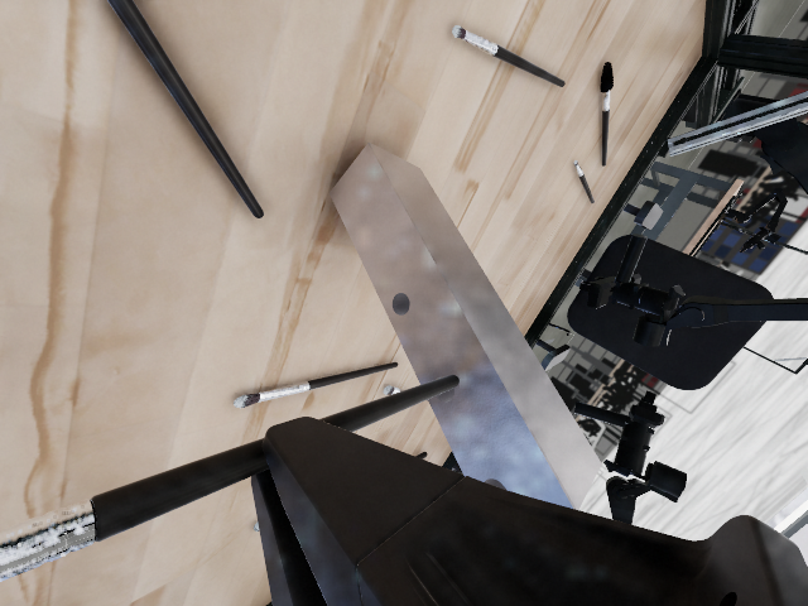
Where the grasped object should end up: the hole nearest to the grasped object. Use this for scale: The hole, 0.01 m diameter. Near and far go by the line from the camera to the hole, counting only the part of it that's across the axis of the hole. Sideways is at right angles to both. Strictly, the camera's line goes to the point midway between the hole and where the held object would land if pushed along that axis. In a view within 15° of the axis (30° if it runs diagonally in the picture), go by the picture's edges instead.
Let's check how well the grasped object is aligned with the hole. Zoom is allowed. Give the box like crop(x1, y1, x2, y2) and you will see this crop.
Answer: crop(400, 320, 530, 450)
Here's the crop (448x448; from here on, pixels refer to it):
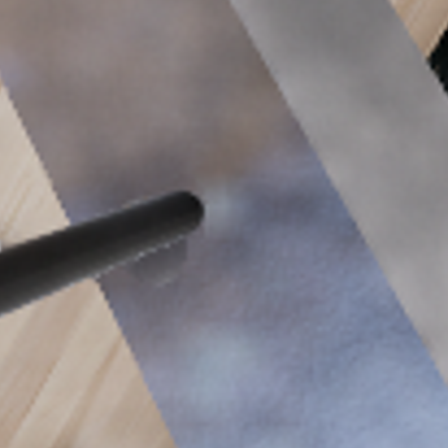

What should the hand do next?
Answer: Move the grasped object 2 mm toward the bottom of the picture and 9 mm away from the viewer. Then guide it straight in.
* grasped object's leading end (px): (192, 208)
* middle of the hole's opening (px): (148, 241)
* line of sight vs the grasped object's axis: 33°
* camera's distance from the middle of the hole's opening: 14.6 cm
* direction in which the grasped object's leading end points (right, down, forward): [0.62, -0.02, 0.78]
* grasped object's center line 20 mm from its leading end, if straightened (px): (89, 244)
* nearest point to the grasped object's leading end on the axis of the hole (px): (134, 246)
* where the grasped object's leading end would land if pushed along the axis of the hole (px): (206, 203)
